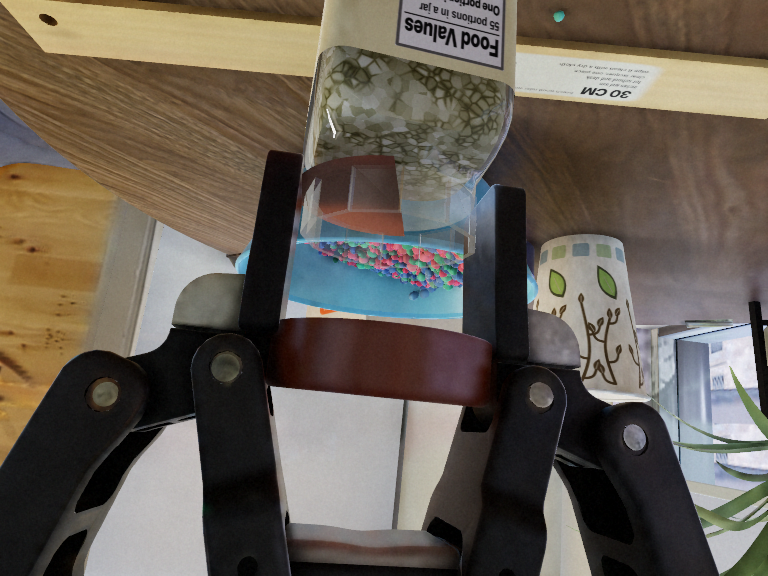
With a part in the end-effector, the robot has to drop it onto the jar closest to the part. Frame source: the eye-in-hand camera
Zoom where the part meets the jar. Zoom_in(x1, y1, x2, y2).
zoom_in(150, 50, 510, 410)
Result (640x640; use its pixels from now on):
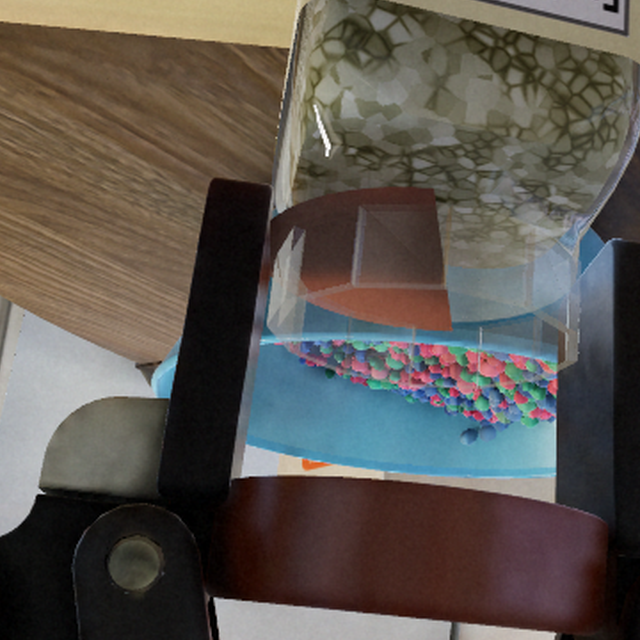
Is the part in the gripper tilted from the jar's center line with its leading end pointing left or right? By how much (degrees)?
Right, 1°
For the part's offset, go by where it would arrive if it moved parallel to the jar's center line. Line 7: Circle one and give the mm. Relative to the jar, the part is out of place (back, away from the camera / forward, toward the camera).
Forward, toward the camera, 3.4 mm
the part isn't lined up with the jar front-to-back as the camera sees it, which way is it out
forward, toward the camera
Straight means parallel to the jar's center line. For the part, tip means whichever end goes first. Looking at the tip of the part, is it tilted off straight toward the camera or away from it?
Toward
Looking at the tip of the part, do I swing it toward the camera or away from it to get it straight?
Away
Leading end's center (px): (411, 508)
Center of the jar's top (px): (424, 343)
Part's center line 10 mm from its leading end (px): (402, 596)
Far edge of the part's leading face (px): (409, 526)
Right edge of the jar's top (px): (579, 357)
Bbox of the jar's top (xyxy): [270, 283, 578, 388]
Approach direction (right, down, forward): [0.08, -0.97, 0.24]
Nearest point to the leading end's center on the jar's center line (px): (410, 512)
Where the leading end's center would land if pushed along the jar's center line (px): (426, 334)
